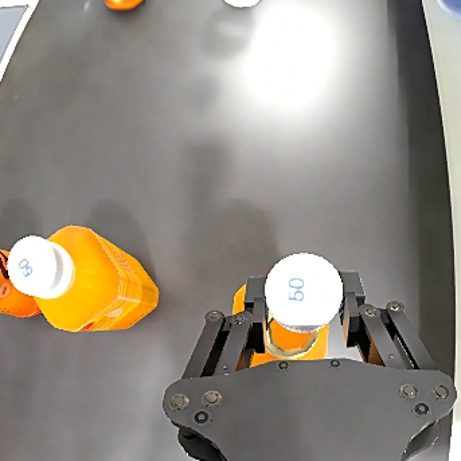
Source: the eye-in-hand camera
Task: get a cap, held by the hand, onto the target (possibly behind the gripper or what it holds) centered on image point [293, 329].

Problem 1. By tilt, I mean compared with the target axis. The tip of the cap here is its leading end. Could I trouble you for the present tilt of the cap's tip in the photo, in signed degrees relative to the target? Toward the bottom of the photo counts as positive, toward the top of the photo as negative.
+5.7°

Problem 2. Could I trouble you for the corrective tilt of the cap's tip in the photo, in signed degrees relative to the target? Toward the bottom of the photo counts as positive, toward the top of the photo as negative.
-5.7°

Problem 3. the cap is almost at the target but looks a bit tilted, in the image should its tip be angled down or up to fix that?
its tip should be angled up.

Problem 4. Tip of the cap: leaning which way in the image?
Right

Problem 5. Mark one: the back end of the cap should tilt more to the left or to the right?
right

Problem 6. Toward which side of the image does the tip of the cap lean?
Right

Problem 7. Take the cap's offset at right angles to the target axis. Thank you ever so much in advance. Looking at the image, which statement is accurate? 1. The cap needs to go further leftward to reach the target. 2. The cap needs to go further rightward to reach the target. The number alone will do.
1

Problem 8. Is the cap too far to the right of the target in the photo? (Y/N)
Y

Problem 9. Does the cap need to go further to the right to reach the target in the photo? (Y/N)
N

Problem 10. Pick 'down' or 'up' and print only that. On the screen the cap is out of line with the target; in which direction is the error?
up

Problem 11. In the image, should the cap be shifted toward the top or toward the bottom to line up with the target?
Toward the bottom

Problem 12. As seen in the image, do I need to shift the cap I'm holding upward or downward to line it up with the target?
downward
